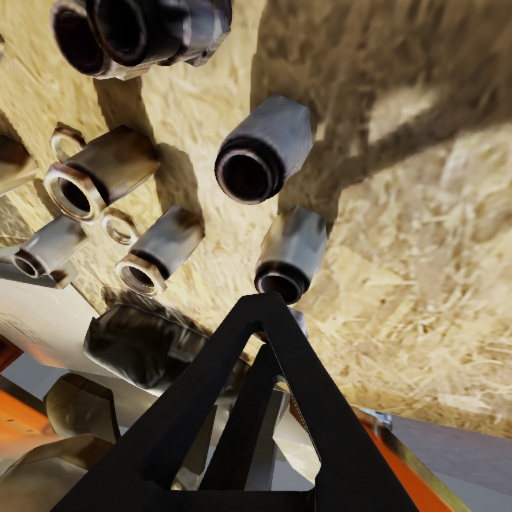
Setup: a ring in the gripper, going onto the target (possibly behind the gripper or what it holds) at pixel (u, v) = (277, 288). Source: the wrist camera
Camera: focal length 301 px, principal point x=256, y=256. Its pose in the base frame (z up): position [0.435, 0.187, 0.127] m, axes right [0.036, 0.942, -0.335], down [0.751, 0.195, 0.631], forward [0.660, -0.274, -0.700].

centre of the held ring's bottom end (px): x=274, y=320
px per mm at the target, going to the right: 2.4
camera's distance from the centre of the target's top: 12.8 cm
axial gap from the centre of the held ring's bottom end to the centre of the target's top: 1.41 cm
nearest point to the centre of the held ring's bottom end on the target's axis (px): x=267, y=313
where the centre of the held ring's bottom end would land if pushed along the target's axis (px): x=284, y=294
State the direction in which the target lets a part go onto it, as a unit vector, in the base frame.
[0.00, 0.00, -1.00]
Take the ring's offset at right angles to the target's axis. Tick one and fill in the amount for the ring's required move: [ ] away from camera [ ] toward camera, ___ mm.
Toward camera, 2.4 mm
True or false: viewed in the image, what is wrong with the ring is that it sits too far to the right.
True
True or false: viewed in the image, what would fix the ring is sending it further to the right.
False
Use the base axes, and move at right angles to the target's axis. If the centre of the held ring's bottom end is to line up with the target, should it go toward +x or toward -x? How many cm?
-x, 0.31 cm
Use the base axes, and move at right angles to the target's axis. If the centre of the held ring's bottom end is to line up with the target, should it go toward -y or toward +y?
-y
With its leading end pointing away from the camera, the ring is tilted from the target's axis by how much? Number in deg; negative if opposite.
-3
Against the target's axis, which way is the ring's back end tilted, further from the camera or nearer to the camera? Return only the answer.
further
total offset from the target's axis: 0.43 cm
